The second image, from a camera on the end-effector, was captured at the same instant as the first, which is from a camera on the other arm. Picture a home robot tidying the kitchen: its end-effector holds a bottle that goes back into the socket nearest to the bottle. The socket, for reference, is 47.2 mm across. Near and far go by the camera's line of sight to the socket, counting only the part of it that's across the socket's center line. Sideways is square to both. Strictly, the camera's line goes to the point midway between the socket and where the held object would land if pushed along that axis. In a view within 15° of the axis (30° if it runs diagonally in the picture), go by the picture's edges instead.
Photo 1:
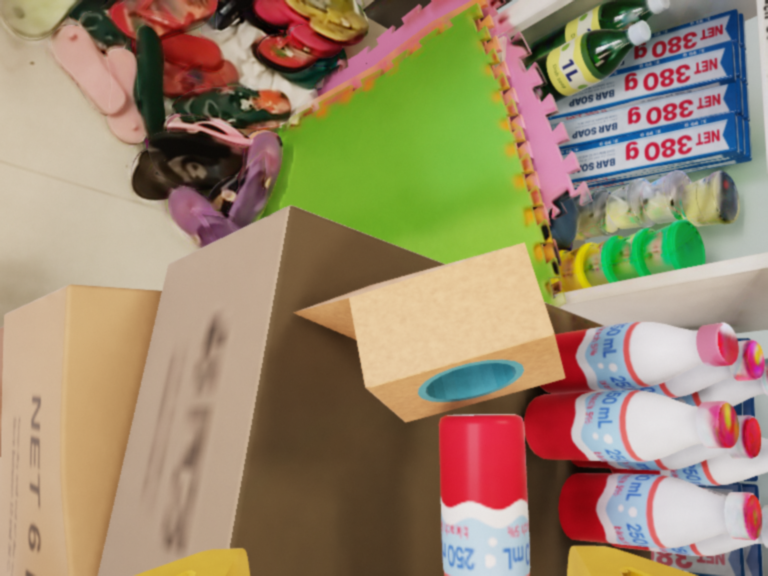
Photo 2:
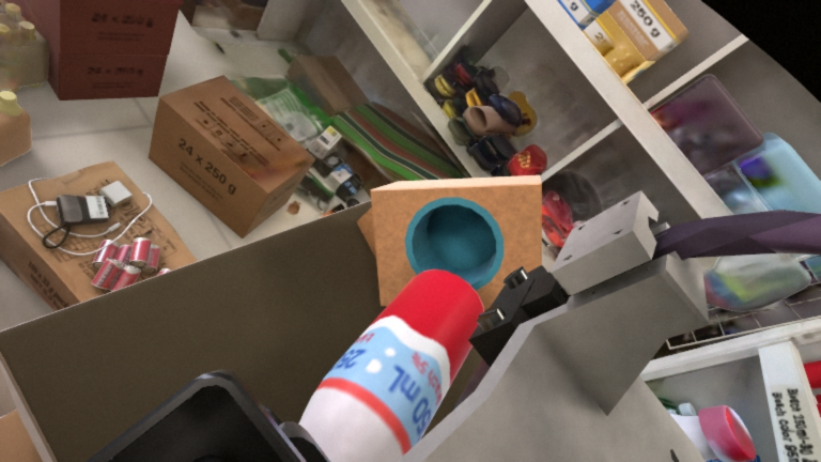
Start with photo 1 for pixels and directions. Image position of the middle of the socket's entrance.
(470, 382)
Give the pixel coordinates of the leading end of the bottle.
(480, 414)
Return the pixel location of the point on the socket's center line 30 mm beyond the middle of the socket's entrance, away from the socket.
(485, 438)
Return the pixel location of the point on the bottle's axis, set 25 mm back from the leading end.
(482, 462)
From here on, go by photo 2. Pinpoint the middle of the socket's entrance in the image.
(452, 246)
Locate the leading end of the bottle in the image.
(447, 301)
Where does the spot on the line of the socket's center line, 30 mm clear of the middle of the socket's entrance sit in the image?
(441, 262)
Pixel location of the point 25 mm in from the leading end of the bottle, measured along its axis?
(426, 331)
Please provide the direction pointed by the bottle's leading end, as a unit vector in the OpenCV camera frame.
[0.49, -0.45, 0.74]
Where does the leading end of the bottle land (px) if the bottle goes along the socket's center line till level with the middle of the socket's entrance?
(450, 295)
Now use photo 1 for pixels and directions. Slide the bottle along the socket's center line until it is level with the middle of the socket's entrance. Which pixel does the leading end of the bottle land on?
(476, 398)
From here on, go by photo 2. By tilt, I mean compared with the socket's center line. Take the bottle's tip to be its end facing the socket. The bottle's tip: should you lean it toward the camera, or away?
away
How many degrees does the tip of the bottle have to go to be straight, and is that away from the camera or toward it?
21°, away from the camera
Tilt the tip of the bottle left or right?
Left
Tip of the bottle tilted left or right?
Right
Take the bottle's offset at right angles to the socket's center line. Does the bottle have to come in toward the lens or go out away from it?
in
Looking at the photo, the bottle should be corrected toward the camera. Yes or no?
Yes
